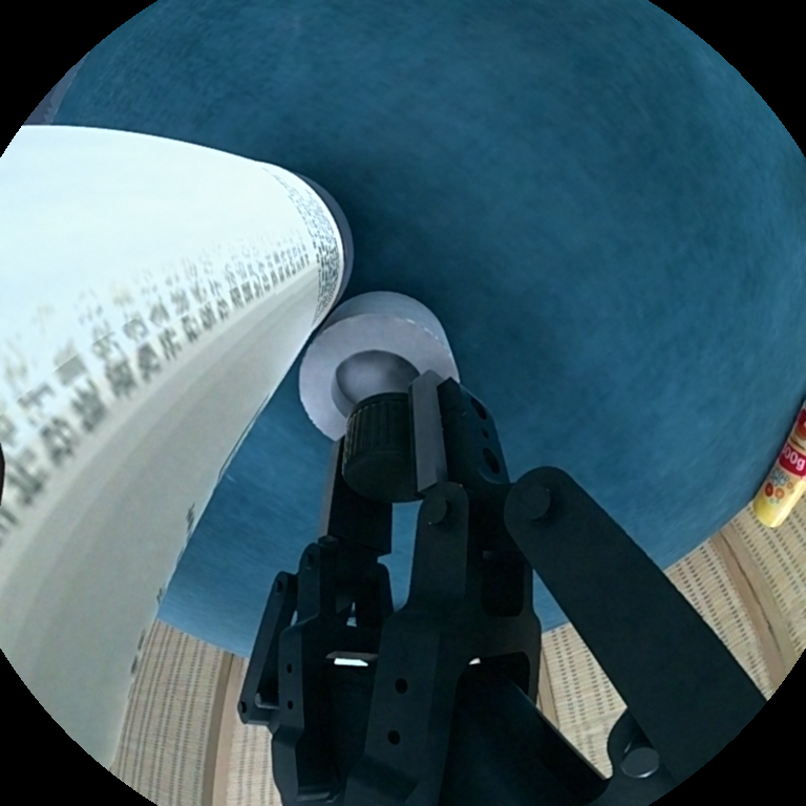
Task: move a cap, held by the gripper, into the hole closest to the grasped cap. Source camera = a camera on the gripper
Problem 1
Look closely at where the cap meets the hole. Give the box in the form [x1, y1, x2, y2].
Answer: [280, 310, 490, 520]
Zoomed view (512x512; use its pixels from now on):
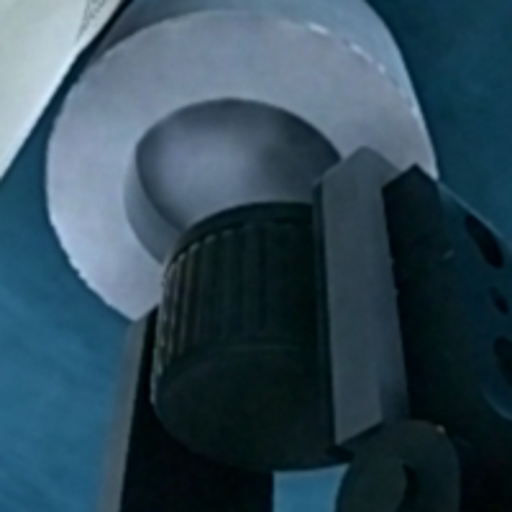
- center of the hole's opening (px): (238, 203)
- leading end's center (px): (282, 286)
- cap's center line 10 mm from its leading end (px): (283, 349)
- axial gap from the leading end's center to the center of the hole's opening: 12.6 mm
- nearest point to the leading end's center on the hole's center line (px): (232, 255)
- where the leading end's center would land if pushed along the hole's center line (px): (283, 232)
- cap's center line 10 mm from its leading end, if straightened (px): (282, 336)

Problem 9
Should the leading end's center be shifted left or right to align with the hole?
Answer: left

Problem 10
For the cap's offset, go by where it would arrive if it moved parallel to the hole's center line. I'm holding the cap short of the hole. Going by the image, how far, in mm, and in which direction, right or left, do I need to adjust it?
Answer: 6.6 mm, left

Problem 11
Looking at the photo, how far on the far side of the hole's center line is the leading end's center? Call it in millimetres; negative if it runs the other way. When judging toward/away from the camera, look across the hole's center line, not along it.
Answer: 4.2

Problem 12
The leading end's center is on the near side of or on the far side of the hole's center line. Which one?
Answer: far side

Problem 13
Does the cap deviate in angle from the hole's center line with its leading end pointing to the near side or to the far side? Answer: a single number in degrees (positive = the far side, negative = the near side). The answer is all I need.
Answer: -12.2

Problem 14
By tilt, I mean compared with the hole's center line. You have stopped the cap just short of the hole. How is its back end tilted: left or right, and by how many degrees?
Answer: Right, 1.7°
